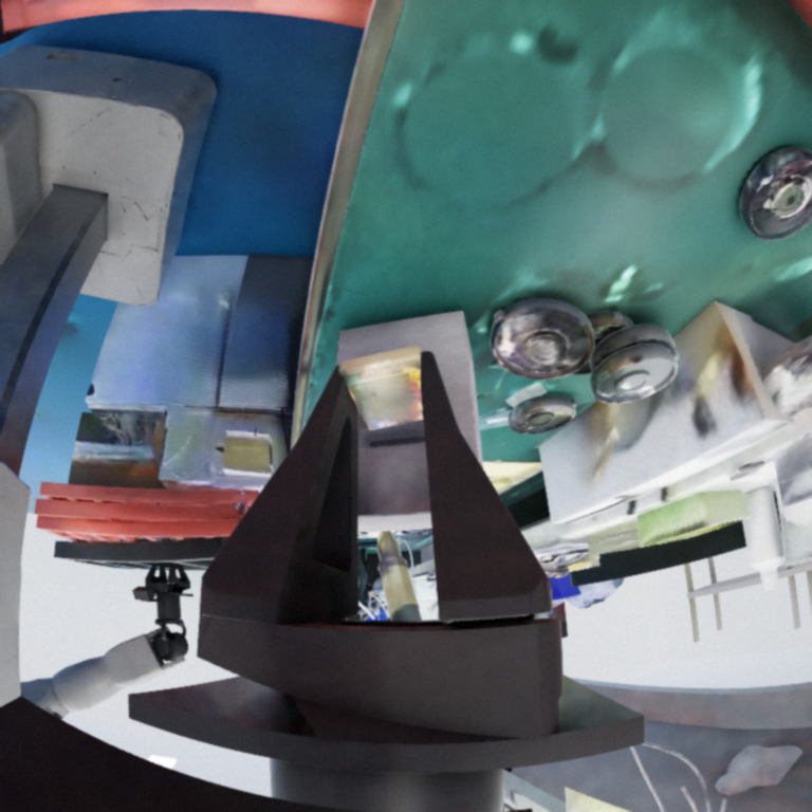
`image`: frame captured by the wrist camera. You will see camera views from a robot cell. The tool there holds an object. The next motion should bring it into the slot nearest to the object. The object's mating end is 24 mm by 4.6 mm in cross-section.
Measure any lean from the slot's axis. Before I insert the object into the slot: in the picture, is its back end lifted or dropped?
Lifted
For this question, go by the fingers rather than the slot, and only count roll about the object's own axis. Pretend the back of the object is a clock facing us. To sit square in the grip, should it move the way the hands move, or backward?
It should move the way the hands move, 7°.
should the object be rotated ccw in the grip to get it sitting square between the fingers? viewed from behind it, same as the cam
no
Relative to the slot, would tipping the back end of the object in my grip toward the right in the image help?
No
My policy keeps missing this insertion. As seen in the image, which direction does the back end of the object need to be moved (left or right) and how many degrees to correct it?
Left, 3 degrees
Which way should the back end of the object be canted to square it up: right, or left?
It should be canted left.
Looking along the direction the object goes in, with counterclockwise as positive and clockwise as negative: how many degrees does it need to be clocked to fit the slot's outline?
-7°
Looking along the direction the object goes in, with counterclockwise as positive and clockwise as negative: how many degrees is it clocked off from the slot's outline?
7°
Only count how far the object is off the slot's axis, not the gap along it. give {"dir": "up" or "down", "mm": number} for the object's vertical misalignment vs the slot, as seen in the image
{"dir": "up", "mm": 2.7}
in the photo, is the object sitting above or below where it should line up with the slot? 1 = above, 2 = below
1
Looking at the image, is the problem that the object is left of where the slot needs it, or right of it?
It's right of it.
